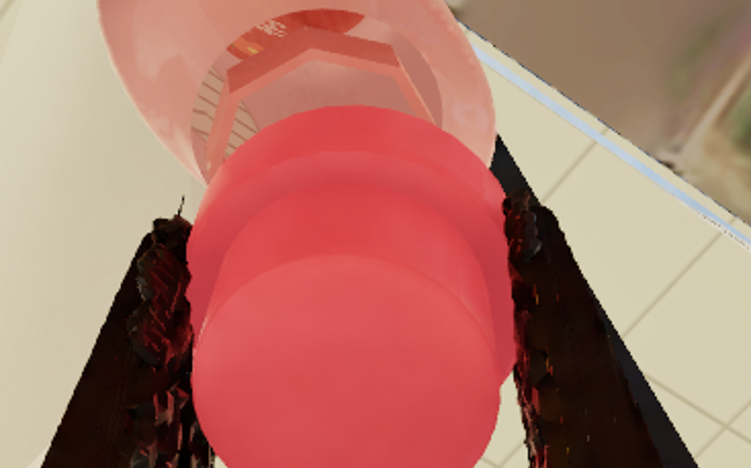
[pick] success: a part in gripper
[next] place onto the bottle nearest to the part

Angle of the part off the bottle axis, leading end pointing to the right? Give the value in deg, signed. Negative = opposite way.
9
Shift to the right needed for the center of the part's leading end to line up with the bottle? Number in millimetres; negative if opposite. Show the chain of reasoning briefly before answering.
Leading end at (354, 260), bottle at (325, 155)
Gap along the axis ≈ 25.6 mm
Pushed straight on, it lands at (324, 155)
Its miss has a component of 0.9 px to the left
Scale that way ≈ 7.72 px/mm
Offset = 0.9 / 7.72 = 0.1 mm
Final answer: 0.1
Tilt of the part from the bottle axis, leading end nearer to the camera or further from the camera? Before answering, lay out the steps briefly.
Leading end at (354, 260)
20 mm back along its center line: (346, 355)
If it were straight, that would be at (386, 373)
The difference has a component of 24.7 px nearer to the camera
At about 8.63 px/mm, that's 24.7 / 8.63 = 2.9 mm
Its tail end leans asin(2.9 / 20) = 8° that way, so its leading end points further from the camera
Final answer: Further
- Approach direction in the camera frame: [-0.09, -0.37, 0.92]
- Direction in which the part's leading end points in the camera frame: [0.10, -0.28, 0.95]
